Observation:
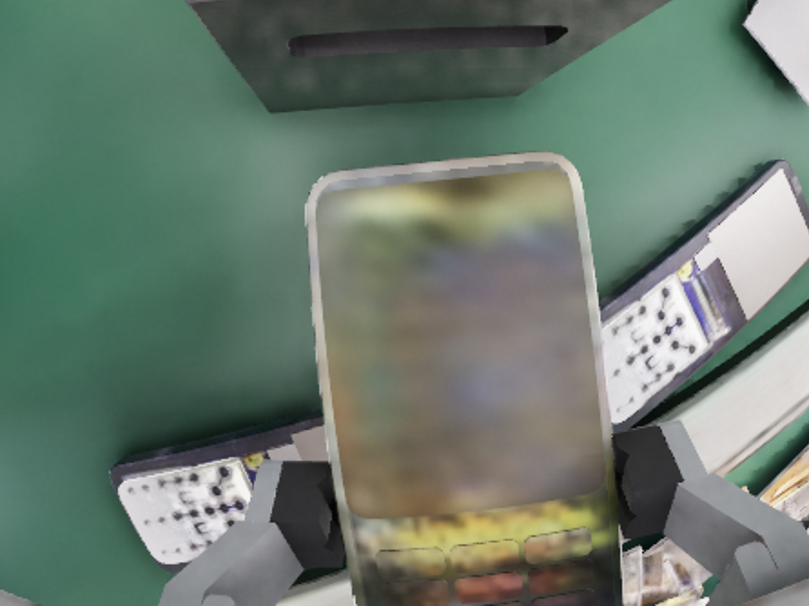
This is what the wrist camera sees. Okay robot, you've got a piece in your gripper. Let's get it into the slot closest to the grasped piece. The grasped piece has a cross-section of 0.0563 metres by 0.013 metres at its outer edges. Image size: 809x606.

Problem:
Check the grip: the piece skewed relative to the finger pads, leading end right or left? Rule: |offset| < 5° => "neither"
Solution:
neither

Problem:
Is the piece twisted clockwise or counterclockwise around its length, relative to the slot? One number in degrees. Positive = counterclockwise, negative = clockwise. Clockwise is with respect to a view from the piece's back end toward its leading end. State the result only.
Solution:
10

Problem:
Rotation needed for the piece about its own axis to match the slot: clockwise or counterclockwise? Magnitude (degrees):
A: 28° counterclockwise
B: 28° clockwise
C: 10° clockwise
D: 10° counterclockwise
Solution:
C

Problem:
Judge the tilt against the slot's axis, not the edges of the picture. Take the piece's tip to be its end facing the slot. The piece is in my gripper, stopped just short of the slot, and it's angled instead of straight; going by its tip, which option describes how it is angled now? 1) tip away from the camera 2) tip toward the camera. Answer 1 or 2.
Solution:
1

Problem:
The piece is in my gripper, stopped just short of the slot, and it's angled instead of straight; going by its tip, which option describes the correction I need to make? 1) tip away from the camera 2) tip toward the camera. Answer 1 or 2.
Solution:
2

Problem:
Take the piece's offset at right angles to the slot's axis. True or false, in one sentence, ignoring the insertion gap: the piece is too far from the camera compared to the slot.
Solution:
True, it is too far from the camera.

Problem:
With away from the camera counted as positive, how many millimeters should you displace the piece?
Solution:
-2.5 mm
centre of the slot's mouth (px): (430, 39)
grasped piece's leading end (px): (440, 163)
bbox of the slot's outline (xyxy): [283, 26, 575, 58]
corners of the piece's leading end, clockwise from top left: (316, 168), (562, 144), (552, 159), (328, 181)
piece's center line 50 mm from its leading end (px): (466, 407)

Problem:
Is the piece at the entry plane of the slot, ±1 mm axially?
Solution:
no
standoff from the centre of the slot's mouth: 25.8 mm
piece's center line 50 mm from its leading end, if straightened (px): (464, 395)
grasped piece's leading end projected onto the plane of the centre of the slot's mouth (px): (428, 43)
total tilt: 11°
